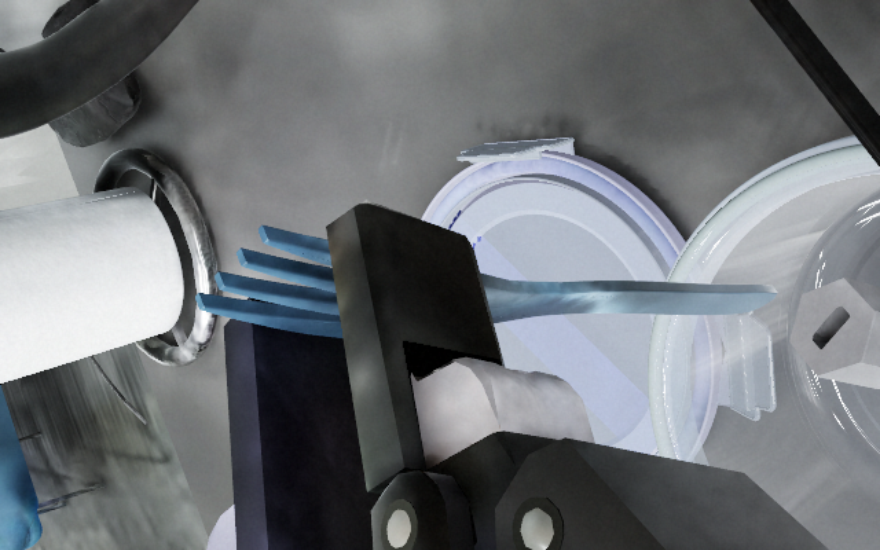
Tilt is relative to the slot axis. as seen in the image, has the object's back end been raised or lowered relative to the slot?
it's been lowered.
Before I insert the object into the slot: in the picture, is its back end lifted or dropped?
Dropped
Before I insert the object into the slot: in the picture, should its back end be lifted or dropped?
Lifted
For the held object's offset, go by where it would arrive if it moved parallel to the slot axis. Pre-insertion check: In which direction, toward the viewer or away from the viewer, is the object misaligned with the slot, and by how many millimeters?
Toward the viewer, 1.2 mm
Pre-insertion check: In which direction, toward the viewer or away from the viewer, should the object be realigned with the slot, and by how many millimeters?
Away from the viewer, 1.2 mm
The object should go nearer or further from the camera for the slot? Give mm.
Further, 1.2 mm.
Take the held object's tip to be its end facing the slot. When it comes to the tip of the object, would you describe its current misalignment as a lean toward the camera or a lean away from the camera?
Away
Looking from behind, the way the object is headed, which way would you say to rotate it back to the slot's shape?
Counterclockwise.
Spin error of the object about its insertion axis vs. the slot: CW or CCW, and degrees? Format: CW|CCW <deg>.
CW 15.7
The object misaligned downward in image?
No
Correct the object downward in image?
Yes
